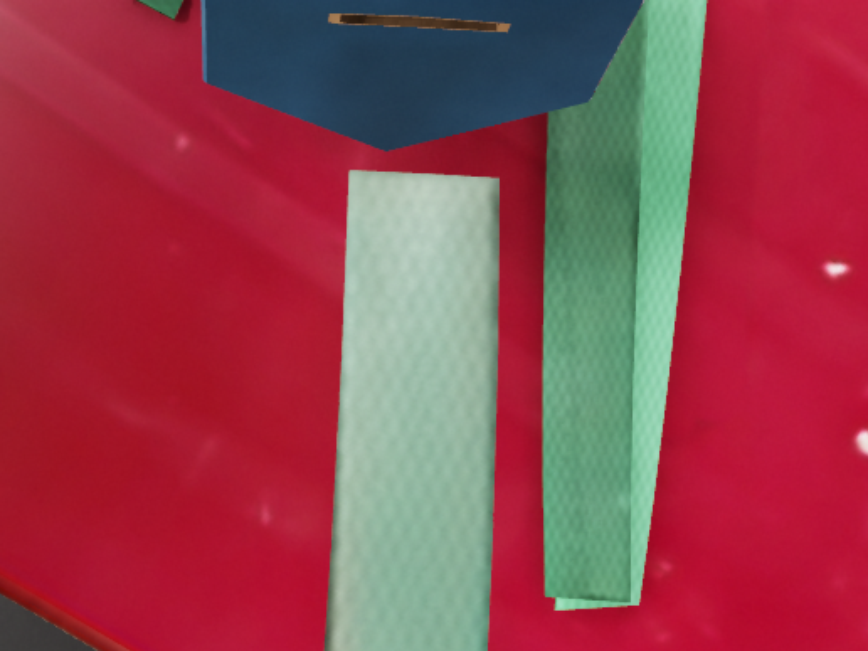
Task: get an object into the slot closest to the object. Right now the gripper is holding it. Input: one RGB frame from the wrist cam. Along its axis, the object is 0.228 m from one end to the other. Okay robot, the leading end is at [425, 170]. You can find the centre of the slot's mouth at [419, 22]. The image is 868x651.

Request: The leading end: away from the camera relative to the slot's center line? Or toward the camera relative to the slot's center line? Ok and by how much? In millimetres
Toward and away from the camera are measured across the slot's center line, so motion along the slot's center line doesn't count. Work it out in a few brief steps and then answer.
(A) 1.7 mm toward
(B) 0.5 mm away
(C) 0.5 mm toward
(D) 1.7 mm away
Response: Leading end at [425, 170], slot at [419, 22]
Gap along the axis ≈ 17.1 mm
Pushed straight in, it lands at [419, 32]
Its miss has a component of 10.0 px away from the camera
Scale that way ≈ 5.78 px/mm
Offset = 10.0 / 5.78 = 1.7 mm
Final answer: D
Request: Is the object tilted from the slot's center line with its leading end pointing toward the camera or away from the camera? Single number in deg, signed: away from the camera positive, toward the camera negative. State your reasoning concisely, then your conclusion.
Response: If it were straight, the object would be seen about 60° from end-on
It's seen about 69° from end-on
Its rear end leans 69 - 60 = 9° away from the camera, so its leading end points toward the camera
Final answer: -9
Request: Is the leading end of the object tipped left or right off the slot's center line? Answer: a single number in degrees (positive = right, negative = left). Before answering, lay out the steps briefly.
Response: Leading end at [425, 170]
30 mm back along its center line: [405, 453]
If it were straight, that would be at [437, 444]
The difference has a component of 33.5 px left
At about 10.17 px/mm, that's 33.5 / 10.17 = 3.3 mm
Its rear end leans asin(3.3 / 30) = 6° that way, so its leading end points right
Final answer: 6
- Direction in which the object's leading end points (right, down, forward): [0.08, -0.98, 0.17]
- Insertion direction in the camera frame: [-0.02, -0.95, 0.32]
